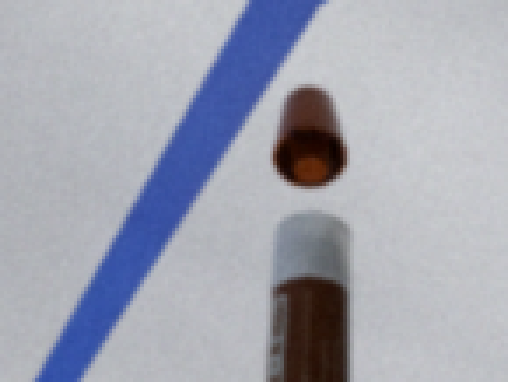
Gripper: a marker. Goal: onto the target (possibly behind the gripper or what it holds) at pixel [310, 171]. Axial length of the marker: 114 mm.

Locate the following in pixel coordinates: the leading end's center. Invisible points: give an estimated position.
(312,235)
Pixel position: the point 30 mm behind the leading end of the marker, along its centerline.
(309,351)
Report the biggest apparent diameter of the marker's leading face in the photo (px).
78 px
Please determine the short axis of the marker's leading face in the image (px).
47 px
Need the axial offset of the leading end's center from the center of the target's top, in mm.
24.1 mm
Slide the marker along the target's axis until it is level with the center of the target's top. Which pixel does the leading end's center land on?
(311,170)
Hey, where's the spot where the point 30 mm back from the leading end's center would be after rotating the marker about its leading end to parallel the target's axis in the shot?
(315,335)
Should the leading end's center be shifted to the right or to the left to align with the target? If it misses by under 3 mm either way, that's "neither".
neither
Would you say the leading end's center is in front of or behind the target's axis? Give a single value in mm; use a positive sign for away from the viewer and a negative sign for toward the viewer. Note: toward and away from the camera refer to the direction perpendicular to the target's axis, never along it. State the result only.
-0.1
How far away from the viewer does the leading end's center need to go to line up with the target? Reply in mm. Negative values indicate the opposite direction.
0.1
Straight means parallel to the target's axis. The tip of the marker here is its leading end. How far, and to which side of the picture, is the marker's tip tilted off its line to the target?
3° to the right
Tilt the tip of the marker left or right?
Left
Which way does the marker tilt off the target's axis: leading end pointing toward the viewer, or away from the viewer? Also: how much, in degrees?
Toward, 11°
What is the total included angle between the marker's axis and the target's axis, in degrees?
11°
